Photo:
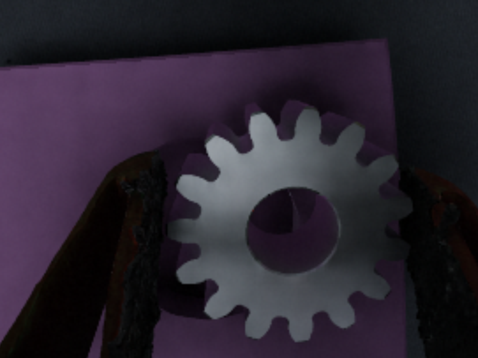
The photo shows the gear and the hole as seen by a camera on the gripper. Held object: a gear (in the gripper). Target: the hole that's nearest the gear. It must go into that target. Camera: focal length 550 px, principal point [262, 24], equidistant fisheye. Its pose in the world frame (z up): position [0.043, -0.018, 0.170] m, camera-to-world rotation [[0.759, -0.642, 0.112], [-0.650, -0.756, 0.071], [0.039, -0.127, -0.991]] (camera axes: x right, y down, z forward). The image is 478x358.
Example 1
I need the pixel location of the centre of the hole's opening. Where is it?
[202, 231]
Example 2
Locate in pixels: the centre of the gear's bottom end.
[279, 199]
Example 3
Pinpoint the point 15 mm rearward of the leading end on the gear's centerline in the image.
[287, 217]
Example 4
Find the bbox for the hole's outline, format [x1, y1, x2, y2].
[107, 137, 298, 319]
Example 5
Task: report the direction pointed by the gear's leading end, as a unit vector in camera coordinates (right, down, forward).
[-0.07, 0.09, 0.99]
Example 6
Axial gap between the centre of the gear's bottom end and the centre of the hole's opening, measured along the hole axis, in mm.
Hard to tell from nearly end-on: about 12 to 27 mm. A look from the side would help.
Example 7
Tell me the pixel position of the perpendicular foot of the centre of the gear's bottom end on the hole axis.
[197, 250]
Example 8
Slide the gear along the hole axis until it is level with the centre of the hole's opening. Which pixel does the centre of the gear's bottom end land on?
[274, 186]
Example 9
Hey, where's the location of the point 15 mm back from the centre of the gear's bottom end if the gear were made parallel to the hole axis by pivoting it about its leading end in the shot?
[285, 214]
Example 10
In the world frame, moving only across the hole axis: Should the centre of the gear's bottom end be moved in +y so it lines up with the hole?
Yes
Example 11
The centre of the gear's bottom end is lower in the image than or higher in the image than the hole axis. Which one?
Higher
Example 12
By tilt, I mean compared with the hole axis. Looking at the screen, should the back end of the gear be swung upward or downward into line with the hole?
upward
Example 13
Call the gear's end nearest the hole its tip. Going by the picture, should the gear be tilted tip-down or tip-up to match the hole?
tip-down
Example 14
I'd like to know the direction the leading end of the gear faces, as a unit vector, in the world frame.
[0.00, 0.05, -1.00]
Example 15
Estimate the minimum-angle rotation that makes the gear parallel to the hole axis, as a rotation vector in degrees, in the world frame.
[-3, 0, 0]
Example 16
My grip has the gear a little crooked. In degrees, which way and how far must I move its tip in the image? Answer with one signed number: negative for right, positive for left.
-2°
